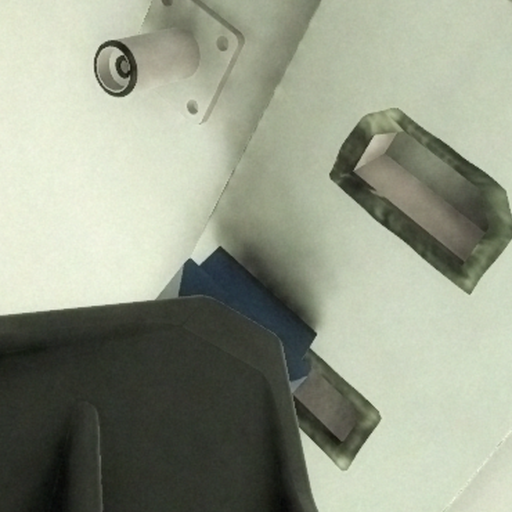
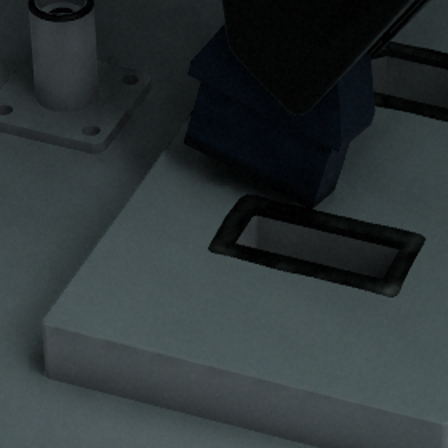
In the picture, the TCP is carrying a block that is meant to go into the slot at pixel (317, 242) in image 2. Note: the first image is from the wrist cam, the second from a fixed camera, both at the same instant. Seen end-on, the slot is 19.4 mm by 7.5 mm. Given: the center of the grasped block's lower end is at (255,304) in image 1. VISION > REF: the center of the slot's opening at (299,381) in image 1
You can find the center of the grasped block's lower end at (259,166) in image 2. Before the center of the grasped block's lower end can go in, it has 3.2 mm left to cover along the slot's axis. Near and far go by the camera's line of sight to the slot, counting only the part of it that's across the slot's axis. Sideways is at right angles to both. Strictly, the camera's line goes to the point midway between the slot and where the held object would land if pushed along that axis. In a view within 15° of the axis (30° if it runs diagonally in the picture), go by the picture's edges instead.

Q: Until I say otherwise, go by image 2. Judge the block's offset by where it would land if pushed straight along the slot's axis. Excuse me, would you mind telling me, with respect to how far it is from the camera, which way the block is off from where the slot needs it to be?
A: Too far from the camera
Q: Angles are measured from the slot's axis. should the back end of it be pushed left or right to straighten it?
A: left
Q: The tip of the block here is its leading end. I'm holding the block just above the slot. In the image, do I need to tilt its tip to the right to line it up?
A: Yes
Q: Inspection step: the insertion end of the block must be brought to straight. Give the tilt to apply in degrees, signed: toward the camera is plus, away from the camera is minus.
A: -4°
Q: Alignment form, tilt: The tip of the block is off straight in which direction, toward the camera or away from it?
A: The tip is off straight by 4° toward the camera.
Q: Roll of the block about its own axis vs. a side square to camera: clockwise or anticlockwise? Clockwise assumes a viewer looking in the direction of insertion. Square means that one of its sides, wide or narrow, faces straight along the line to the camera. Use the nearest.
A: clockwise
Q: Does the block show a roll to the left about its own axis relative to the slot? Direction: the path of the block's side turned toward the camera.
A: yes
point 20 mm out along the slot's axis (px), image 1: (214,456)
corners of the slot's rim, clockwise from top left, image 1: (261,317), (363,414), (339,448), (241,351)
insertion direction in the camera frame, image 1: [0.55, -0.15, 0.82]
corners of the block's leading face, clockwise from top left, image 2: (183,143), (208,124), (334,190), (311,210)
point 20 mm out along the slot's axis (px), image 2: (318,107)
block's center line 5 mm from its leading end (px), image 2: (269,133)
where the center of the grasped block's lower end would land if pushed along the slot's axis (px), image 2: (259,187)
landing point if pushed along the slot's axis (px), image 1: (268,295)
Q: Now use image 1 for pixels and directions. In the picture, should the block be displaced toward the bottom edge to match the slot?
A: Yes
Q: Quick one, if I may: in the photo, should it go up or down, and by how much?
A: Down, 12.1 mm
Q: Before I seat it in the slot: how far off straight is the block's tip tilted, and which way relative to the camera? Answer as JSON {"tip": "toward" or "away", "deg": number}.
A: {"tip": "away", "deg": 12}
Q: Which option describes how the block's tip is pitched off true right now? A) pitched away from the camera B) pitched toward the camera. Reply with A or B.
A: A
